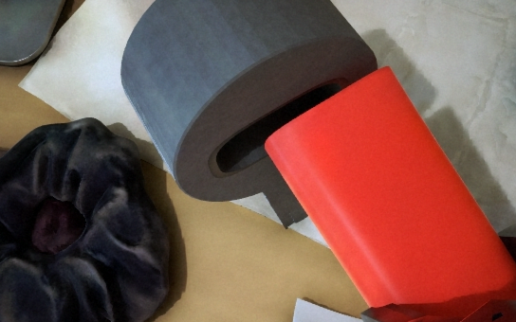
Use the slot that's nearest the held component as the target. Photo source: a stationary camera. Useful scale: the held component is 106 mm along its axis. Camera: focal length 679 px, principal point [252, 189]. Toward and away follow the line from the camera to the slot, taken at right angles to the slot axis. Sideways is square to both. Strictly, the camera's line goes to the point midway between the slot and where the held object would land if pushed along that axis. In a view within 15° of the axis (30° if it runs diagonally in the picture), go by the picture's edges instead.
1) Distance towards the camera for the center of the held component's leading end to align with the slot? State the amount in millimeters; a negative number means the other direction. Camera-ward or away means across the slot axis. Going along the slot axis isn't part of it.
-2.1
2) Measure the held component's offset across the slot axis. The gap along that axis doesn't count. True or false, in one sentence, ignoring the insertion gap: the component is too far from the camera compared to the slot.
False, it is not too far from the camera.
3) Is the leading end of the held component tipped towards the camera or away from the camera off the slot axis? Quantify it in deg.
Towards, 12°
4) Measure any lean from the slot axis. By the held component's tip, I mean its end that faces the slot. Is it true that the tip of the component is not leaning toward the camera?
No
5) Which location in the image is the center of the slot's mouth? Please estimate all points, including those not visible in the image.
[280, 128]
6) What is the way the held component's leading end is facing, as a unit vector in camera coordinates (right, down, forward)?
[-0.50, -0.83, 0.23]
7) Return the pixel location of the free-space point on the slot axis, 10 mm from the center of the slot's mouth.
[297, 153]
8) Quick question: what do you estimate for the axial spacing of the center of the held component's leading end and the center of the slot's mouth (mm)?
4.6 mm
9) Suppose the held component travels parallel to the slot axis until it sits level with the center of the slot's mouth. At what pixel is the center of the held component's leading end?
[318, 96]
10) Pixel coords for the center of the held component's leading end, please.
[326, 107]
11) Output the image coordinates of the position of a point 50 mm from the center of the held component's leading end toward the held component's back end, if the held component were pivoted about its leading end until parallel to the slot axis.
[430, 246]
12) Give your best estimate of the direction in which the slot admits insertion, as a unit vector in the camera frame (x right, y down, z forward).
[-0.48, -0.76, 0.44]
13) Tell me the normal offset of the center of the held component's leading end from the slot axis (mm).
14.5 mm
